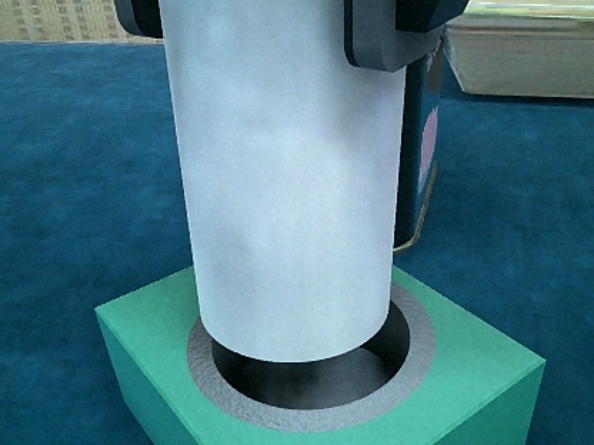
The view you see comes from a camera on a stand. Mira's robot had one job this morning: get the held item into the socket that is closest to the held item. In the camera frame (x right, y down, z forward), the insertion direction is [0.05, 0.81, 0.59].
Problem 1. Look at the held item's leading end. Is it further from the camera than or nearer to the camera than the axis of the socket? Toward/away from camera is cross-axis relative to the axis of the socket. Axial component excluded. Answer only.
Further
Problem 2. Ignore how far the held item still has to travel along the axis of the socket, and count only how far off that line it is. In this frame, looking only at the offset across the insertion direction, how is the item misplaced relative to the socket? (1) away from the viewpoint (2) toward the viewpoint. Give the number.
1
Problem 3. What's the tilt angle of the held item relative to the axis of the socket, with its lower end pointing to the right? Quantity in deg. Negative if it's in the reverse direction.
-2
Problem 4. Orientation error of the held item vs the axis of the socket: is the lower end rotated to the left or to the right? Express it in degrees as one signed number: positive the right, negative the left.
-2
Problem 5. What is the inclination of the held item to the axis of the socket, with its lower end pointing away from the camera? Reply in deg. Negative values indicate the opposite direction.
-3
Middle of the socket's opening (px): (310, 334)
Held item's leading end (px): (294, 300)
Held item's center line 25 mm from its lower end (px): (292, 210)
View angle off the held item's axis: 55 degrees
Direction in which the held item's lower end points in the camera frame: [0.01, 0.84, 0.54]
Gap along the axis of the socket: 0.64 cm
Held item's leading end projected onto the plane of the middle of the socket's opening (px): (296, 320)
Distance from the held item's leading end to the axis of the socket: 0.65 cm
